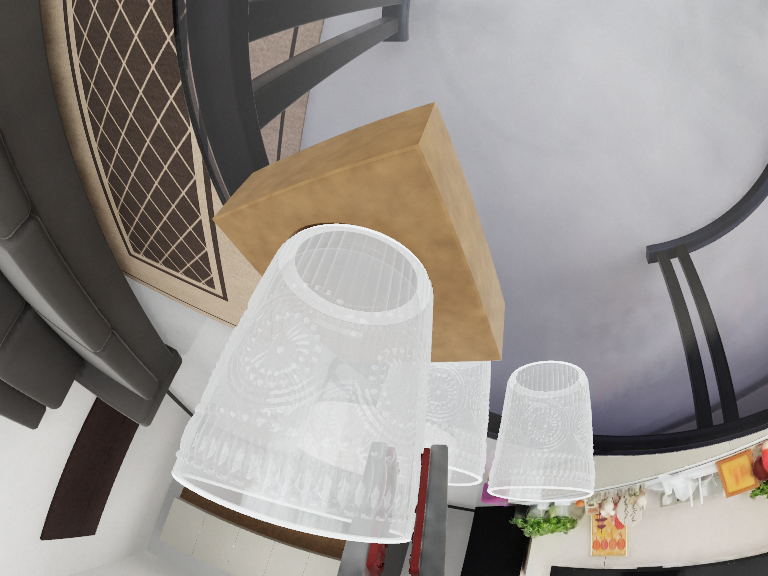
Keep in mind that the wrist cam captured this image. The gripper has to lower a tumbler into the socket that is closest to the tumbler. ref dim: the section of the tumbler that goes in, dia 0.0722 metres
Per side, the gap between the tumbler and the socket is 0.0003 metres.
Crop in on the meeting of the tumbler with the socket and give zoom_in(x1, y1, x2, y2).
zoom_in(70, 106, 540, 576)
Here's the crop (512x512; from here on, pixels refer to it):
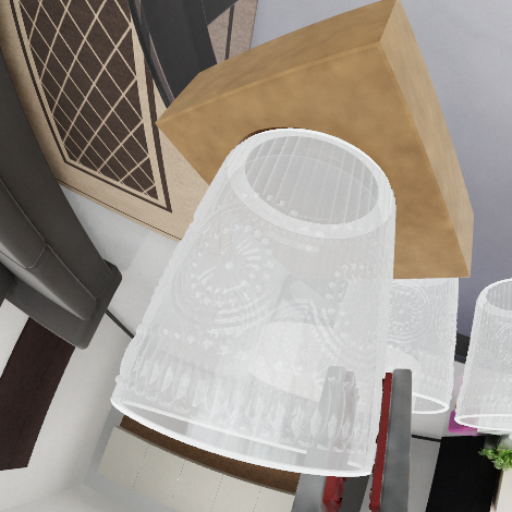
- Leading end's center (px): [310, 185]
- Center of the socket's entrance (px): [308, 194]
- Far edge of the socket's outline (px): [292, 235]
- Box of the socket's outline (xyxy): [229, 127, 396, 244]
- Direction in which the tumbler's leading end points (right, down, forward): [0.18, -0.79, 0.58]
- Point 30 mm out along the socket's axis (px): [284, 255]
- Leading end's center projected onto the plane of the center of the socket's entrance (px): [311, 181]
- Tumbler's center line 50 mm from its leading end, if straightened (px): [264, 299]
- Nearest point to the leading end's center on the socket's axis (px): [307, 198]
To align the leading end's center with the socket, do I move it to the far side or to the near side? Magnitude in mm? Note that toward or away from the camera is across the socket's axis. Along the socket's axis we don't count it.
Far side, 8.9 mm
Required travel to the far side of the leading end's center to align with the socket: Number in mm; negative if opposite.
8.9
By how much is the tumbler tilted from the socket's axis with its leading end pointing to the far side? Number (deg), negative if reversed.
-1
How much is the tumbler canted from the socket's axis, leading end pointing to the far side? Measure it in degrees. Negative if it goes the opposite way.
-1
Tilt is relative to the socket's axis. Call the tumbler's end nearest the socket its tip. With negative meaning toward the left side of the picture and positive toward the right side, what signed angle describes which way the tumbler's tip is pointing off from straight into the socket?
-5°
